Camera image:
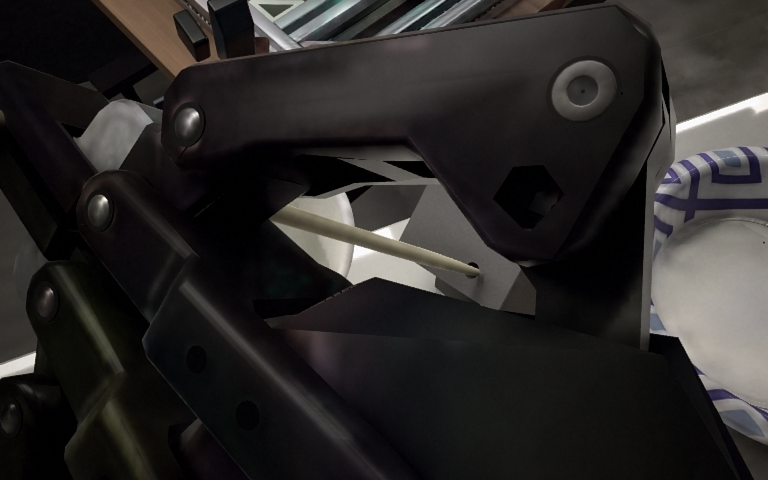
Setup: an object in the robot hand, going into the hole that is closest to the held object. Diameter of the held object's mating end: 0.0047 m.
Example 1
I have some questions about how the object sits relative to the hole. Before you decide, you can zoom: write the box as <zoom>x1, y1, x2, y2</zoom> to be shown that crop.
<zoom>440, 230, 540, 330</zoom>
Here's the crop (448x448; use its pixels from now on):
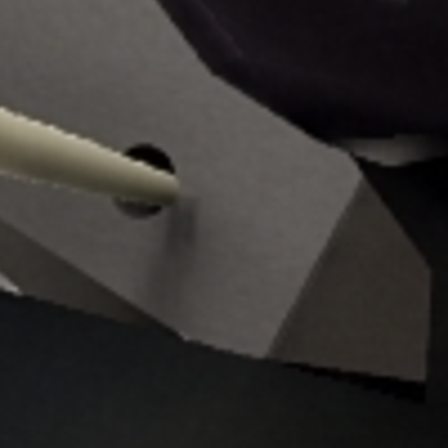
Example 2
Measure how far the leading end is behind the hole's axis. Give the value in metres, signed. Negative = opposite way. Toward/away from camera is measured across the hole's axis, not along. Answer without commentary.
-0.0040
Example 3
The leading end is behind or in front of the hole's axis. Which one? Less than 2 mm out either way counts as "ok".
In front
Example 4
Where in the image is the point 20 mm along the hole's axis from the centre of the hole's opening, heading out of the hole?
[23, 146]
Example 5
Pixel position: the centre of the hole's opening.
[141, 181]
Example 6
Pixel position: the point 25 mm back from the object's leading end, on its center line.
[15, 144]
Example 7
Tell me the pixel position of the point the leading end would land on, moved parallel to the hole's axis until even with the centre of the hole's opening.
[179, 195]
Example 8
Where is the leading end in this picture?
[168, 191]
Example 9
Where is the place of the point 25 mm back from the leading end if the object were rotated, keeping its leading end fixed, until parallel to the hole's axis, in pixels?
[16, 146]
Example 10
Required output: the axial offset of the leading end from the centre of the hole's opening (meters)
0.0021 m
